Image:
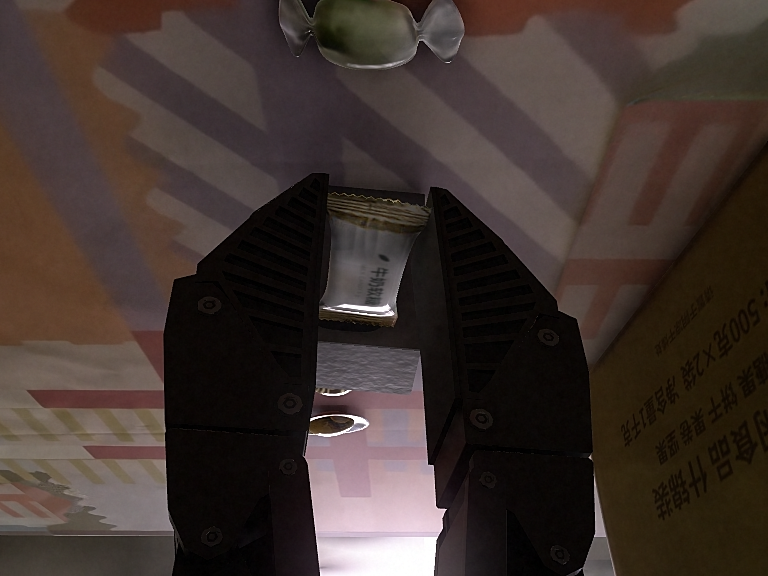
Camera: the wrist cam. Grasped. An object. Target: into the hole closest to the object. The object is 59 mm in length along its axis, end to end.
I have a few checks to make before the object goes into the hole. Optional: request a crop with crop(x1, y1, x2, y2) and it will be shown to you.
crop(240, 180, 460, 400)
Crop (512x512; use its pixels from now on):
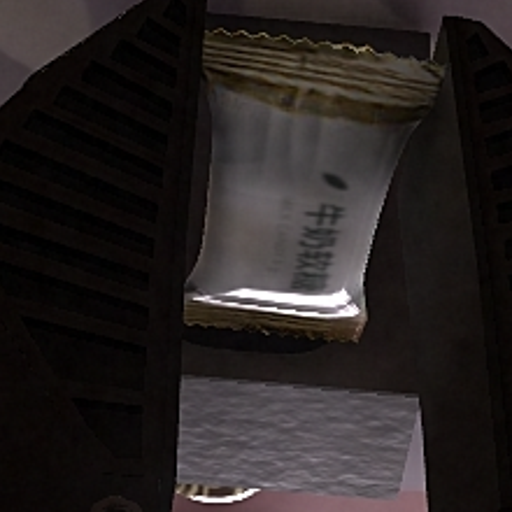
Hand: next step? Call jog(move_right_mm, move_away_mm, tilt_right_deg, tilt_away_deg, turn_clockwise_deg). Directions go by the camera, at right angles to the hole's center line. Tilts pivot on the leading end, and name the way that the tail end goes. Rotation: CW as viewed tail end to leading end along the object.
jog(-2.4, 2.5, -4, -1, 0)
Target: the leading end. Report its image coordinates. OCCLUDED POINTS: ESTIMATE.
[266, 332]
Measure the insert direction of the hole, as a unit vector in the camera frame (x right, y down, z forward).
[-0.07, 0.56, 0.82]
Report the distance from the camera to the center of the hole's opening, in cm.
21.6 cm
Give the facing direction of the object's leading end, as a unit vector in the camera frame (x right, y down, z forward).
[-0.14, 0.57, 0.81]
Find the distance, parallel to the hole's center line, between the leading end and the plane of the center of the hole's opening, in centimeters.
0.21 cm
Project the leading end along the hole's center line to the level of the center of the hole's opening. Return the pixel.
[265, 340]
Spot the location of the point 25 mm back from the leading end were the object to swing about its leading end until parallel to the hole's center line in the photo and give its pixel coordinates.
[273, 226]
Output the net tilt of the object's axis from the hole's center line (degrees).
4
